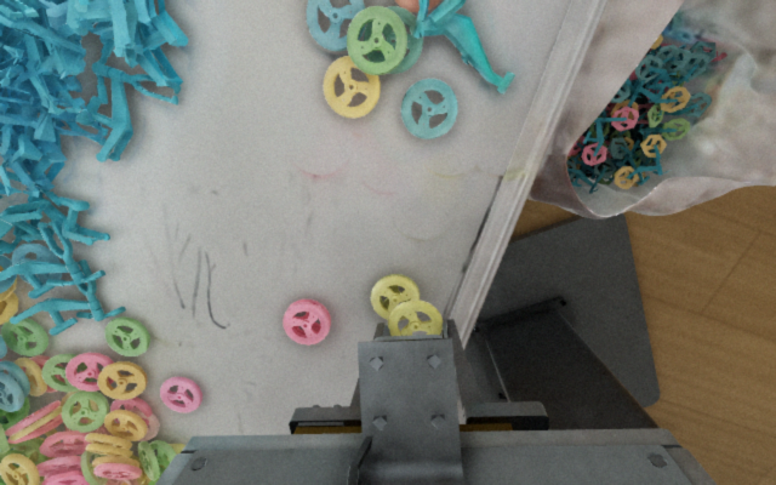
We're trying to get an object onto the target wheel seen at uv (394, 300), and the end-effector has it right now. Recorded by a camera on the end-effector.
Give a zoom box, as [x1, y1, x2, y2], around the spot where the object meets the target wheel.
[330, 240, 480, 390]
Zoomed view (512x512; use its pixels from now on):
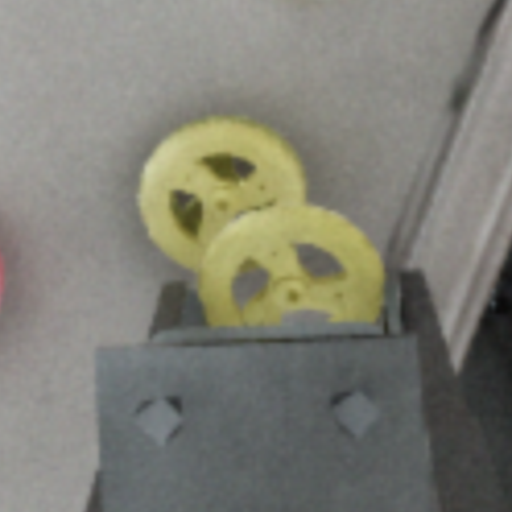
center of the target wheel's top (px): (221, 205)
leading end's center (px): (290, 278)
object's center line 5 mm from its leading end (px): (291, 296)
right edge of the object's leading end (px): (382, 277)
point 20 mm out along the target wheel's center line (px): (218, 262)
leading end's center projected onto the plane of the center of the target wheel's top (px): (286, 218)
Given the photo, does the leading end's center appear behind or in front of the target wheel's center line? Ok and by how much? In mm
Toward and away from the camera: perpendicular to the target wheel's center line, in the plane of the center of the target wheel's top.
3 mm behind
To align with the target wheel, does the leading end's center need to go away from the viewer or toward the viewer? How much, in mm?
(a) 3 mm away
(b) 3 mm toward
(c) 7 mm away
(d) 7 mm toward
b
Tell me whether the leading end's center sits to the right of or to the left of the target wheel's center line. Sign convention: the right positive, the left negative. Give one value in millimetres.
12
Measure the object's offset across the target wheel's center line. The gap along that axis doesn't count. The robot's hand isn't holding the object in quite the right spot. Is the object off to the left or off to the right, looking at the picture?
It's off to the right.
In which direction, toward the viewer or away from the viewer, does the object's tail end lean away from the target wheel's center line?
away
